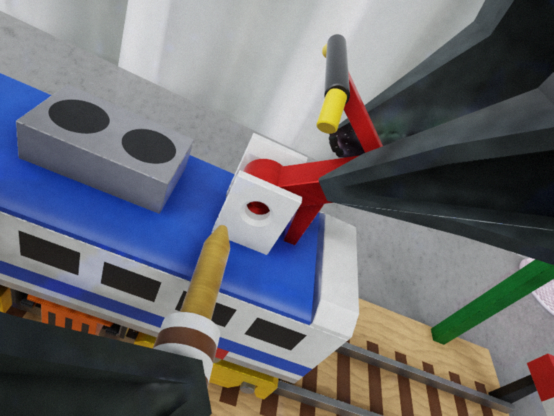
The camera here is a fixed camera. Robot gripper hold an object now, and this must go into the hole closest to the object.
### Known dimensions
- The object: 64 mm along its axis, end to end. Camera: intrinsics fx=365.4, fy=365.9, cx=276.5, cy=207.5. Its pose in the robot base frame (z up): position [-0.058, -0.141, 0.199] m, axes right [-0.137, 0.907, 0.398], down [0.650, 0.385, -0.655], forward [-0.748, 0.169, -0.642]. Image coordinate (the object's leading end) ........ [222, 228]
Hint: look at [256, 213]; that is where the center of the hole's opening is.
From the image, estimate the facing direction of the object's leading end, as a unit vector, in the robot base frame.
[-1.00, -0.03, -0.04]
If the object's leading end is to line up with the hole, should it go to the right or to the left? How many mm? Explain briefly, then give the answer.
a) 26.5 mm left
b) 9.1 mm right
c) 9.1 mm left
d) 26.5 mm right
Leading end at [222, 228], hole at [256, 213]
Gap along the axis ≈ 9.5 mm
Pushed straight in, it lands at [229, 208]
Its miss has a component of 27.2 px to the left
Scale that way ≈ 3.0 px/mm
Offset = 27.2 / 3.0 = 9.1 mm
So: b
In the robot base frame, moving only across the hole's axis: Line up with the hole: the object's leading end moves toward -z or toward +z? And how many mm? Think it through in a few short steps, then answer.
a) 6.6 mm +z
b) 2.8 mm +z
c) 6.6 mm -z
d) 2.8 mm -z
Move to the right ≈ 9.0 mm, along [0.00, 0.99, 0.13]
Move away from the viewer ≈ -1.6 mm, along [-0.02, 0.13, -0.99]
z: 9.0 × 0.13 + -1.6 × -0.99 = 2.8 mm
So: b
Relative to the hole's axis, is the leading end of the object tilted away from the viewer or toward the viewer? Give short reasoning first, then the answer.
If it were straight, the object would be seen about 48° from end-on
It's seen about 45° from end-on
Its tail end leans 48 - 45 = 3° toward the viewer, so its leading end points away from the viewer
So: away
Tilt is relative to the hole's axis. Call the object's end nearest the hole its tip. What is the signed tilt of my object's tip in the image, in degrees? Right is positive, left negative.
-2°
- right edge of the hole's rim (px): [271, 218]
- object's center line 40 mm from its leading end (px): [186, 345]
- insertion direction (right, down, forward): [0.15, -0.66, 0.73]
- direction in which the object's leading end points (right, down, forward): [0.10, -0.63, 0.77]
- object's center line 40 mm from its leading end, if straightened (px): [179, 348]
